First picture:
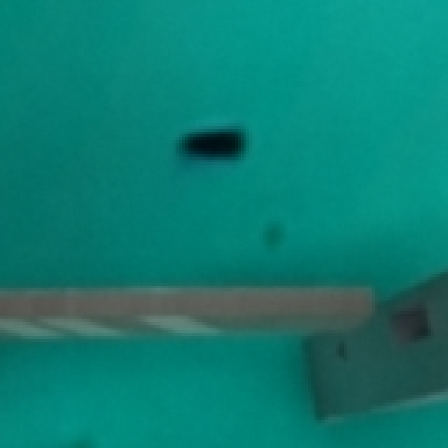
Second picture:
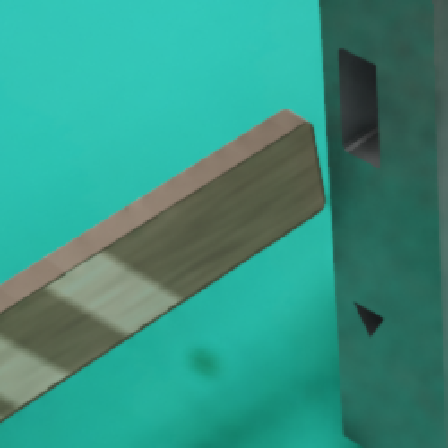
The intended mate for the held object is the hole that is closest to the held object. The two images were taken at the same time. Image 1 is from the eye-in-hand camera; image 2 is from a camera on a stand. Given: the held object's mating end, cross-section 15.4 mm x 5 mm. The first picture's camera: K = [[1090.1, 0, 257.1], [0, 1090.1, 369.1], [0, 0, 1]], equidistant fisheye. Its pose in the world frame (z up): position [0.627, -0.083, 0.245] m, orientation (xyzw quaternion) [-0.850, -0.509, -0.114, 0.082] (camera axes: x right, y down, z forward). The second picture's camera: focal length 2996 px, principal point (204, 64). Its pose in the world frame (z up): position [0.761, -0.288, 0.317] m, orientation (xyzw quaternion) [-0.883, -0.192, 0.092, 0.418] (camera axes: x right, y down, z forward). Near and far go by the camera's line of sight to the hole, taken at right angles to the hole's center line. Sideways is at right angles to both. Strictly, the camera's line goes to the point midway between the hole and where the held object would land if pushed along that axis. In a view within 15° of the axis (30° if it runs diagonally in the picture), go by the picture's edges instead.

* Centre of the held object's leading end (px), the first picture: (364, 310)
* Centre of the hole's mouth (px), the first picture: (409, 324)
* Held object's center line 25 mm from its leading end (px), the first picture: (232, 311)
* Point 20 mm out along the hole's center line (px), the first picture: (306, 339)
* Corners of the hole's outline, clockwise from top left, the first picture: (388, 314), (424, 298), (431, 335), (394, 348)
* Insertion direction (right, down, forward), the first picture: [0.95, -0.15, 0.28]
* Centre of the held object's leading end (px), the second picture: (308, 154)
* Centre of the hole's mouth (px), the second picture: (359, 108)
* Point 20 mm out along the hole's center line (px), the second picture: (255, 180)
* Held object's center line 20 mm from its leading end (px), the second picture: (191, 229)
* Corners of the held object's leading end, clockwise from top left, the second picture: (287, 103), (311, 117), (329, 205), (306, 190)
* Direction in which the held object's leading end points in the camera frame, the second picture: [0.78, -0.47, 0.41]
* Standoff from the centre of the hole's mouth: 5.3 mm
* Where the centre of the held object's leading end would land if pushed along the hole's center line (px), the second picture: (335, 136)
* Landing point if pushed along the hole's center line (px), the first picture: (390, 306)
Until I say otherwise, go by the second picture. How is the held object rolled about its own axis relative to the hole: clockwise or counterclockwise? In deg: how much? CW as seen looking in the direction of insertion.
4.1° counterclockwise
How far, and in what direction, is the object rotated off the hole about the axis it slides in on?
4.1 degrees counterclockwise
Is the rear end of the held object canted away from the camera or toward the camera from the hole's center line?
Away
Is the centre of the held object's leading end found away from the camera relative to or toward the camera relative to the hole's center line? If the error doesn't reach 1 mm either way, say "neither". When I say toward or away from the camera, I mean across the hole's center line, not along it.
Away
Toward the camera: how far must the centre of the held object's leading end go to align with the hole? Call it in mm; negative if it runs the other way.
8.1
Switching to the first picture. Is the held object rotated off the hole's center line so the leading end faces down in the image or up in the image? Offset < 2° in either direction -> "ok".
Down
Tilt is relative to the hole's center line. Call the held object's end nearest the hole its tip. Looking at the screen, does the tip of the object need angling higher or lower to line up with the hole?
Higher
